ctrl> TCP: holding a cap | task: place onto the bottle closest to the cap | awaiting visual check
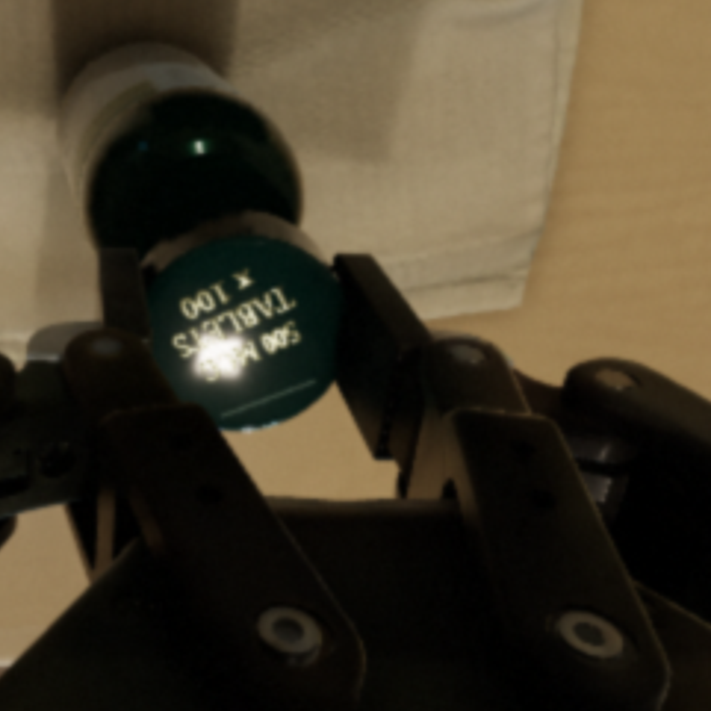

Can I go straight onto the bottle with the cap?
No. Swing the cap's tail end 7° to the right, pivoting on its leading end. Move the cap 1.0 mm to the left and 10.4 mm toward the top of the picture. Then slide it straight on.
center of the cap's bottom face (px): (232, 306)
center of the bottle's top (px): (220, 242)
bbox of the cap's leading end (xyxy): [128, 209, 336, 395]
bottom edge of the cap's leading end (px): (227, 396)
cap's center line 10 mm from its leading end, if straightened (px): (245, 329)
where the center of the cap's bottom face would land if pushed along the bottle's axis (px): (223, 291)
